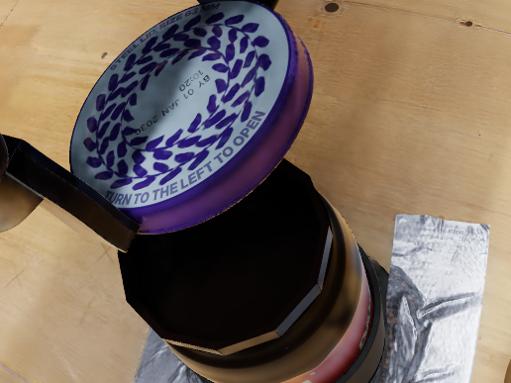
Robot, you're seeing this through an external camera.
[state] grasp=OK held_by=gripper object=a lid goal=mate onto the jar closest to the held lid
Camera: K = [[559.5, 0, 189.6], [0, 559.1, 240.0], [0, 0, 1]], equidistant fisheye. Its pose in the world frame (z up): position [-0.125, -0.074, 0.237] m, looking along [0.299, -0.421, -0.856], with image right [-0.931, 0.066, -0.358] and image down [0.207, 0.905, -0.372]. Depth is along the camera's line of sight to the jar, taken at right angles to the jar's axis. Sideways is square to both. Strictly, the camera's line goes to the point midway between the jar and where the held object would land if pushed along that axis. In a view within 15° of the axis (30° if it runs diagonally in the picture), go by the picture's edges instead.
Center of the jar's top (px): (217,239)
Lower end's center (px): (190,115)
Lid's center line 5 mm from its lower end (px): (179,103)
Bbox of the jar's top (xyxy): [118, 144, 326, 347]
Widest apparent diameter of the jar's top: 220 px
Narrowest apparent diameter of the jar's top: 192 px
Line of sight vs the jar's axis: 29°
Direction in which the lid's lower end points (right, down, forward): [0.54, 0.43, 0.73]
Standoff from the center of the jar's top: 25.6 mm
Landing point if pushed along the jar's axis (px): (222,165)
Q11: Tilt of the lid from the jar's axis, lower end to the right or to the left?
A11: Right
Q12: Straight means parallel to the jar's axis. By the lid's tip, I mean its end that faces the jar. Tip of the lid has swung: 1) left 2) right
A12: 2
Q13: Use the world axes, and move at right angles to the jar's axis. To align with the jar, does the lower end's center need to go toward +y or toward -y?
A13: +y
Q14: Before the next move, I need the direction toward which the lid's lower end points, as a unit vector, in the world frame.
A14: [-0.19, 0.12, -0.97]
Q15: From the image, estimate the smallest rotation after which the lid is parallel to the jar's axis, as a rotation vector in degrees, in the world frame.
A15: [-7, -11, 0]
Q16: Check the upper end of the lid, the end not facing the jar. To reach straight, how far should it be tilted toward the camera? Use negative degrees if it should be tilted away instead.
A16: 11°
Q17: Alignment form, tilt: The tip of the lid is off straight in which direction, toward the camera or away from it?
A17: The tip is off straight by 11° toward the camera.
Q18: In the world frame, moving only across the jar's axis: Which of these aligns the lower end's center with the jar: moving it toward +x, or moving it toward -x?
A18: +x
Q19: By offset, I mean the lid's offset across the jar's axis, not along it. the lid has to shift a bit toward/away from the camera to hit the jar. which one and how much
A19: toward, 18.7 mm
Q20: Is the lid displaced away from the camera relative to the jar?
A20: Yes
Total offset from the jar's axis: 23.0 mm
